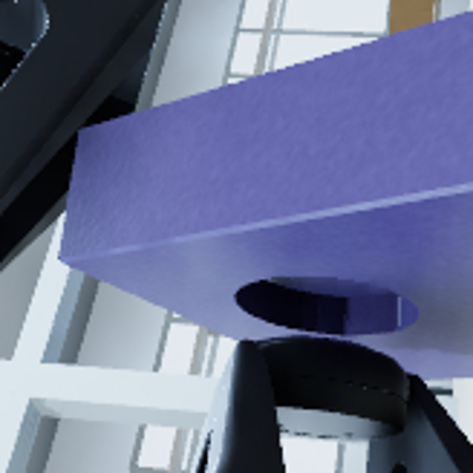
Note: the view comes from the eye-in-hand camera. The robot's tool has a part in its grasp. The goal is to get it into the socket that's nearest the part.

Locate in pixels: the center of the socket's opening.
(327,309)
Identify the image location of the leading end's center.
(322,350)
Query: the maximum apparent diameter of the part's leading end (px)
156 px
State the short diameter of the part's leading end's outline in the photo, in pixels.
37 px
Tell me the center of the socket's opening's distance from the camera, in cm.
14.5 cm
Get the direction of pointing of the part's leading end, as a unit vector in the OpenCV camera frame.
[0.12, -0.98, 0.18]
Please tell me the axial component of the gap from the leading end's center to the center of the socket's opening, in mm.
7.1 mm
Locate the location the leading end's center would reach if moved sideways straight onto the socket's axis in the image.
(323,350)
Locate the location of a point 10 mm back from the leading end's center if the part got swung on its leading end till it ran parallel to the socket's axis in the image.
(316,409)
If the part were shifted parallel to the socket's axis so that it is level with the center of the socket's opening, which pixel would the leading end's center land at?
(326,309)
